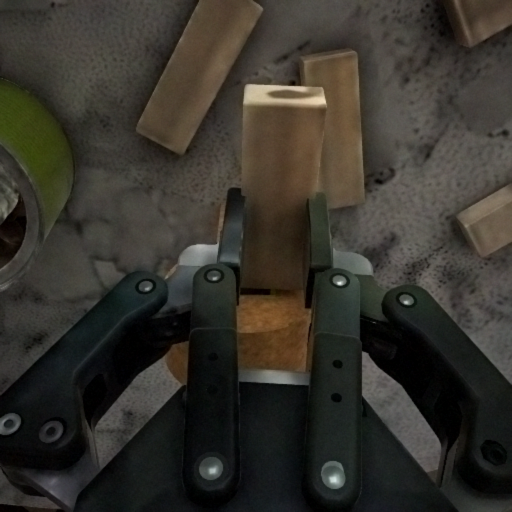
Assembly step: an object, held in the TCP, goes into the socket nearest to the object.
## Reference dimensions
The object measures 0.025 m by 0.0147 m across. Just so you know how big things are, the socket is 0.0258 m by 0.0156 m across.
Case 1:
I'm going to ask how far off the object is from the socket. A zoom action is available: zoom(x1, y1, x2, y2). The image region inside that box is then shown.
zoom(120, 20, 430, 330)
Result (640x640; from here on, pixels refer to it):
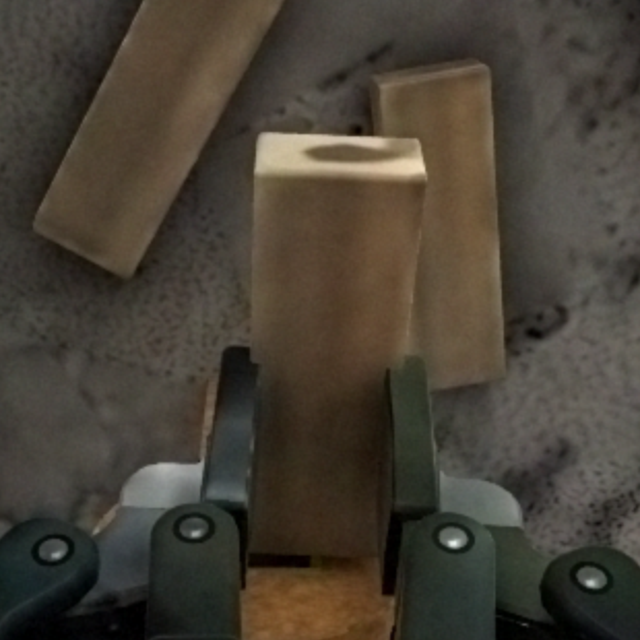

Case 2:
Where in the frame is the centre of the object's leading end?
(312, 531)

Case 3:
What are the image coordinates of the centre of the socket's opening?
(252, 544)

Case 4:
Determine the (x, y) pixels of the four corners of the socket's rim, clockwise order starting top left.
(184, 523), (313, 525), (322, 567), (185, 566)

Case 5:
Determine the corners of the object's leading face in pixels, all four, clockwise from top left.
(248, 503), (375, 508), (379, 560), (245, 555)

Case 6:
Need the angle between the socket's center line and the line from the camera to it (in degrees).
58 deg

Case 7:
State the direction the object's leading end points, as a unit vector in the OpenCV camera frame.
[-0.04, 0.77, 0.64]

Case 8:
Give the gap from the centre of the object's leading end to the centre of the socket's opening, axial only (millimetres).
4 mm

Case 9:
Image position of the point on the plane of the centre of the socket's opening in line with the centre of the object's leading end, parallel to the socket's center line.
(310, 548)

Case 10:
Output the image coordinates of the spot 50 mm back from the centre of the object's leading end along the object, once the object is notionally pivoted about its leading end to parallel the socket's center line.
(336, 279)

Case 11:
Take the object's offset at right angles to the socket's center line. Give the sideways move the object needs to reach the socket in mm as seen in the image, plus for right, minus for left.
-11 mm

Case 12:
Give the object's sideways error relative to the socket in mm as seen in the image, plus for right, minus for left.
+11 mm

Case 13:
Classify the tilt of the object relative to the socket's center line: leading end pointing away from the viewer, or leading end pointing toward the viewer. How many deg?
Away, 11 deg

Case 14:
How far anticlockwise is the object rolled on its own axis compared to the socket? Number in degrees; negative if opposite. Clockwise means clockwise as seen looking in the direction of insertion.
-5

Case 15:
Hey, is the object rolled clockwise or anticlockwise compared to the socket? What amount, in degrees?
Clockwise, 5 deg
